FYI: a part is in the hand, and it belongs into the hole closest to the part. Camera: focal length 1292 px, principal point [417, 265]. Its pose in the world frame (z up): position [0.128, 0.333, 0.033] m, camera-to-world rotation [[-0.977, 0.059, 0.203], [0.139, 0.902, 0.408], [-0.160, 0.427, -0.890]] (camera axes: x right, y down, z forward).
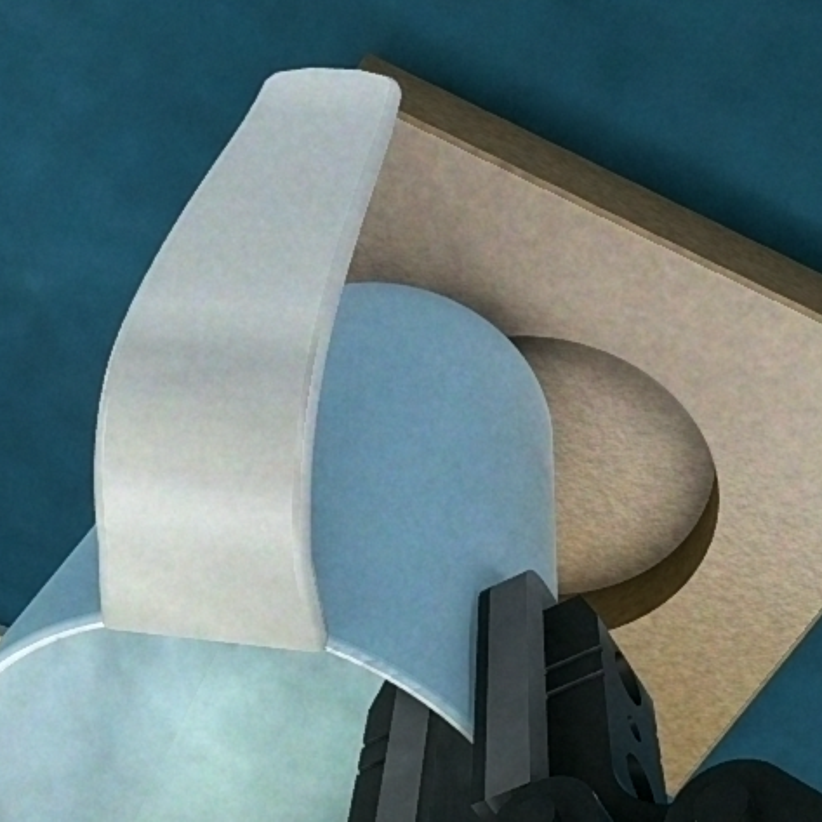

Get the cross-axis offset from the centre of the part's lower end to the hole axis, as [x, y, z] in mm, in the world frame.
[-25.9, 17.8, 0.0]
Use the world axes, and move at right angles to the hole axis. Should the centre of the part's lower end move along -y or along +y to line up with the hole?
+y
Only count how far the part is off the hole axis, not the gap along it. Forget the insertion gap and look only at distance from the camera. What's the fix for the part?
Move it away from the camera.
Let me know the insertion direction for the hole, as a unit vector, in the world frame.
[0.00, 0.00, -1.00]
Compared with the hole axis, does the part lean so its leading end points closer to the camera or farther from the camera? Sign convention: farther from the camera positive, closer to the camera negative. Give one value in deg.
1
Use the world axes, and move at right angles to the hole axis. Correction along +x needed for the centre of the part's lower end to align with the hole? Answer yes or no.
no
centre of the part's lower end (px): [388, 426]
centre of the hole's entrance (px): [532, 496]
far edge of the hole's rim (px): [496, 632]
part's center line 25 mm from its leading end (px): [362, 501]
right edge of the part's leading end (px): [547, 464]
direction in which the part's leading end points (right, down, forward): [0.16, -0.41, 0.90]
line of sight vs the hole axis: 36°
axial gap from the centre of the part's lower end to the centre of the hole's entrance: 0.001 m
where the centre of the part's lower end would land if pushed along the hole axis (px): [389, 422]
